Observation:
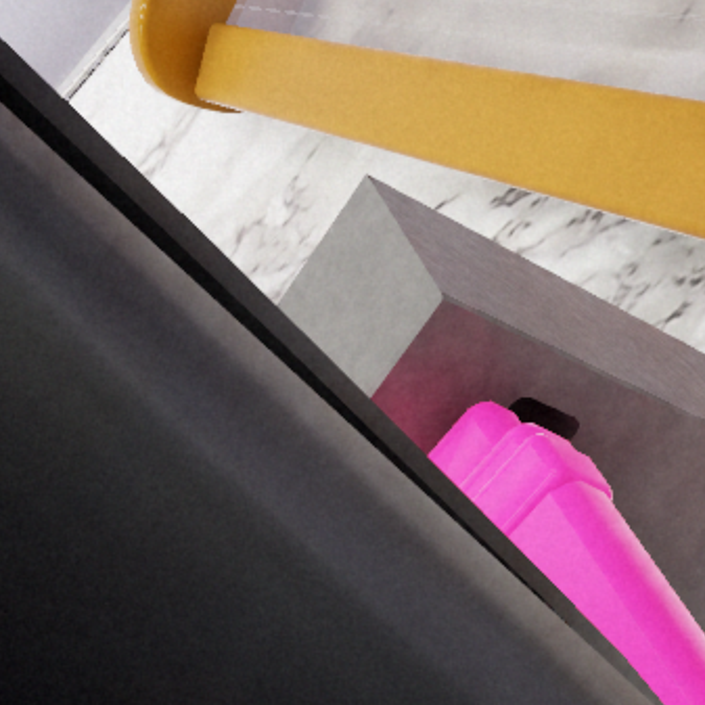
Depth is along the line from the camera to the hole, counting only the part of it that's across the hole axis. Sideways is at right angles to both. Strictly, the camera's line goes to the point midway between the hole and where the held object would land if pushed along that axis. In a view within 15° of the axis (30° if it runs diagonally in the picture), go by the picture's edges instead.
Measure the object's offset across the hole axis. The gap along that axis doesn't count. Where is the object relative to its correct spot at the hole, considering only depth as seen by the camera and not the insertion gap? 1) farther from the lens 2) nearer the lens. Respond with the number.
2
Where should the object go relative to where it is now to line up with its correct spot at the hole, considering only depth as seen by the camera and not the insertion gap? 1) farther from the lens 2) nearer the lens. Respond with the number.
1
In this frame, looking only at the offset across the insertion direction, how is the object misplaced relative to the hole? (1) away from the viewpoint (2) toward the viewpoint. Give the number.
2
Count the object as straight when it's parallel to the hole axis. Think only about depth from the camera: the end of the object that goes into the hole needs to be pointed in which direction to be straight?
Away from the camera
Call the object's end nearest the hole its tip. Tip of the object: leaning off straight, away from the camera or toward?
Toward
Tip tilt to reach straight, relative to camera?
4° away from the camera.
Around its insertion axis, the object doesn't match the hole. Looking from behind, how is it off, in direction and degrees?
Clockwise by 5°
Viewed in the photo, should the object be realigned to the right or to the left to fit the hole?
Right
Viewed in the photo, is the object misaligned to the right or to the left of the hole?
Left
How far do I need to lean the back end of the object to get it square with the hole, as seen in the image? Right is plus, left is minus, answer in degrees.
-2°
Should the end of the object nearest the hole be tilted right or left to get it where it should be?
right
